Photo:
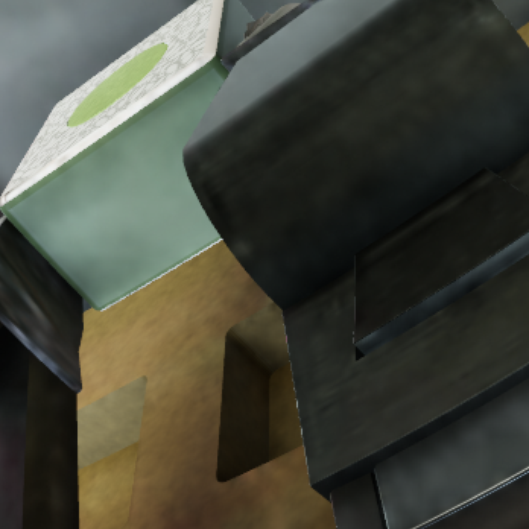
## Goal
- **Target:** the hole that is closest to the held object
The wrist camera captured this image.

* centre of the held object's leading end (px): (206, 187)
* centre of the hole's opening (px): (318, 349)
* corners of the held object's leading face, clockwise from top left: (124, 189), (300, 71), (318, 183), (95, 318)
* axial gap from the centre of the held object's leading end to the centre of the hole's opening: 30.3 mm
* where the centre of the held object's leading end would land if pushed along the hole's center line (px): (319, 312)
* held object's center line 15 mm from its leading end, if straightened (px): (143, 116)
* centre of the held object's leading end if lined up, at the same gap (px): (198, 220)
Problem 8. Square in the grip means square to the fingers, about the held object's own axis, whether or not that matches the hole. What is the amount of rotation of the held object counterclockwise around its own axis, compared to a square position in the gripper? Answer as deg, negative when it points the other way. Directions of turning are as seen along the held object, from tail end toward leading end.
-1
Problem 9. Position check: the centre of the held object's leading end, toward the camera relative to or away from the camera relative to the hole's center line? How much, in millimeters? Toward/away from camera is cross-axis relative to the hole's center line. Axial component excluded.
away, 7.7 mm
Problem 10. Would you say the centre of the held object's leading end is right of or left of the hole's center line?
right
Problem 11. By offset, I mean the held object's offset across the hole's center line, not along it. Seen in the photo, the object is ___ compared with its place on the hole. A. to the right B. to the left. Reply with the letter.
A
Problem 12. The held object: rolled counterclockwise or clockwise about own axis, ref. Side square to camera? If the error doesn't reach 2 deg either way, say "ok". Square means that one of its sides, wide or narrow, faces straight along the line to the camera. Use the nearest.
clockwise
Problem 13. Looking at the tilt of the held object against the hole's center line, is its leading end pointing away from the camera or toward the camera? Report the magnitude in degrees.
away, 1 deg
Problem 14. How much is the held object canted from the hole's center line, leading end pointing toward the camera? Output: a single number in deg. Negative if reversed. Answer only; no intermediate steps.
-1
